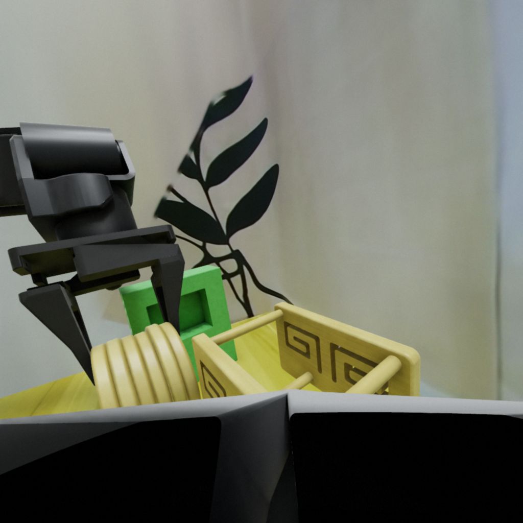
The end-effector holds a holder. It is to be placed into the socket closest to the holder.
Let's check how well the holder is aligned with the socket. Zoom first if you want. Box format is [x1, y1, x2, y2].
[120, 200, 360, 440]
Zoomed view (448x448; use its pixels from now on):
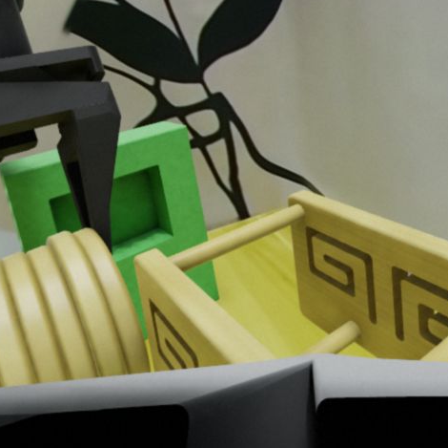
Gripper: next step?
Move the holder 1 mm to the right and 19 mm toward the bottom of the picture. Then push it straight in.
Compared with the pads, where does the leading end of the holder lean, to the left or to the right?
Left
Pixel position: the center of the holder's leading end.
(235, 284)
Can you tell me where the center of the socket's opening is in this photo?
(116, 220)
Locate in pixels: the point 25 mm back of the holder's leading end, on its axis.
(271, 311)
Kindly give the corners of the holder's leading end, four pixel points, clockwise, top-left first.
(131, 255), (300, 189), (312, 304), (158, 396)
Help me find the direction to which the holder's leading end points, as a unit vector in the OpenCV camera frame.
[-0.58, -0.09, 0.81]
